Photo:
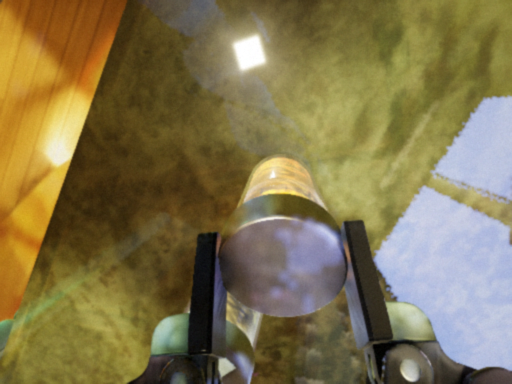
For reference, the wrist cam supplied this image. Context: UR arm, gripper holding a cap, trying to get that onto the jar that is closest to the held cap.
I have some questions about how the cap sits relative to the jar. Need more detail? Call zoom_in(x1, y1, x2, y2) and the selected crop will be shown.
zoom_in(200, 160, 400, 360)
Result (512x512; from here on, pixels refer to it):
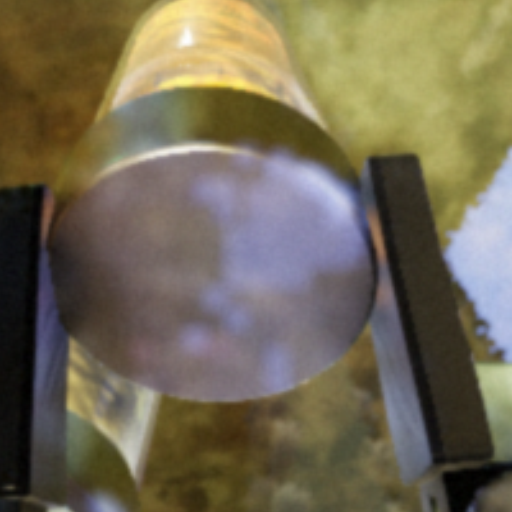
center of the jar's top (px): (208, 197)
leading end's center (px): (206, 222)
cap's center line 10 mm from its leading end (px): (205, 269)
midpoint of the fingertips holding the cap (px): (199, 182)
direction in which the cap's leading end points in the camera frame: [0.09, -0.48, 0.87]
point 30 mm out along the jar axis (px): (199, 289)
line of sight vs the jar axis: 21 degrees
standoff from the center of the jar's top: 8.2 mm
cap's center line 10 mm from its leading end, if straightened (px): (204, 251)
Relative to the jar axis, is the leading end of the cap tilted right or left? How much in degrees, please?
left, 2 degrees
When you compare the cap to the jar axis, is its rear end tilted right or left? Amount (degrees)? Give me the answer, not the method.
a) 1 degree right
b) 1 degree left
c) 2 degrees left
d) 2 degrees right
d
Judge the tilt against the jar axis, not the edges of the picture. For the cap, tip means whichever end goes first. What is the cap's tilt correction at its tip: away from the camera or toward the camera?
The tip needs 16° away from the camera.
